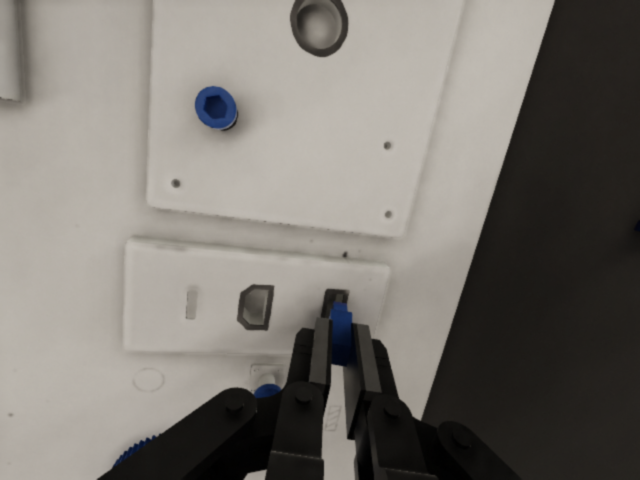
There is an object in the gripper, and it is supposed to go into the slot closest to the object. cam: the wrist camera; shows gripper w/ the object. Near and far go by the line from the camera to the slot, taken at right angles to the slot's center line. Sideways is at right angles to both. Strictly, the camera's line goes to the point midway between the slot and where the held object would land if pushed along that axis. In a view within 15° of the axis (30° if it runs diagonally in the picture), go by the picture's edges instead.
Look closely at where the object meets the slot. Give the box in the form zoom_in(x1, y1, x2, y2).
zoom_in(290, 260, 400, 370)
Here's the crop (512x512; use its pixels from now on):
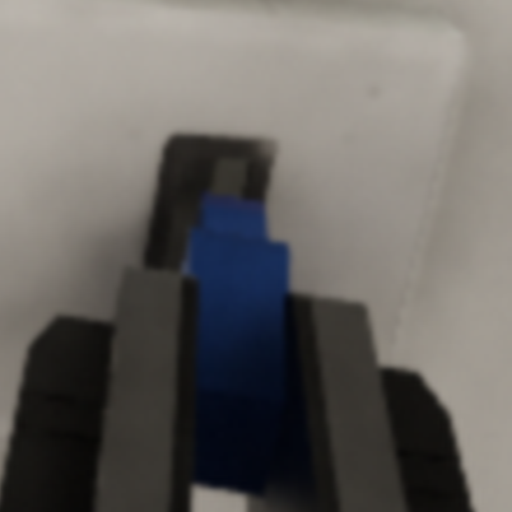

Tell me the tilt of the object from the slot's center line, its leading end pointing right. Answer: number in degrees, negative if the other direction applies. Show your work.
Leading end at (216, 277)
20 mm back along its center line: (222, 397)
If it were straight, that would be at (273, 394)
The difference has a component of 46.9 px left
At about 11.22 px/mm, that's 46.9 / 11.22 = 4.2 mm
Its tail end leans asin(4.2 / 20) = 12° that way, so its leading end points right
=> +12

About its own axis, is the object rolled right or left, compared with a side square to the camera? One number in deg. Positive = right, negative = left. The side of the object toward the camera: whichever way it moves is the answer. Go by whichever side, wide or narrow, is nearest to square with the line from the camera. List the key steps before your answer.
Across its leading end, its midline runs from (185, 272) to (248, 282)
Square to the camera, that would run from (185, 278) to (248, 276)
So it's rolled about 13° right
=> +13

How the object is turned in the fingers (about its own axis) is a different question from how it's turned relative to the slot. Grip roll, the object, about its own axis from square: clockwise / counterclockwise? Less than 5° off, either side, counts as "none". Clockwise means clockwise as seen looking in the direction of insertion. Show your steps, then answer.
Across its leading end, its midline runs from (185, 272) to (248, 282)
Square in the fingers, that would run from (185, 272) to (248, 282)
So it's rolled about 0°
=> none

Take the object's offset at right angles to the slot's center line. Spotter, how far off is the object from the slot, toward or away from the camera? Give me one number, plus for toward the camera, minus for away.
-2.1 mm

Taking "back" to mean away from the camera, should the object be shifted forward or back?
forward
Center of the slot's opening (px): (202, 241)
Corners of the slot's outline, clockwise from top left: (184, 154), (254, 159), (218, 325), (150, 322)
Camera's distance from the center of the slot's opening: 15.8 cm
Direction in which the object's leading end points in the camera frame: [0.02, -0.30, 0.96]
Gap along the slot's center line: 3.9 mm
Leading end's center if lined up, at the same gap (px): (211, 260)
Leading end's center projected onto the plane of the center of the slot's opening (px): (207, 257)
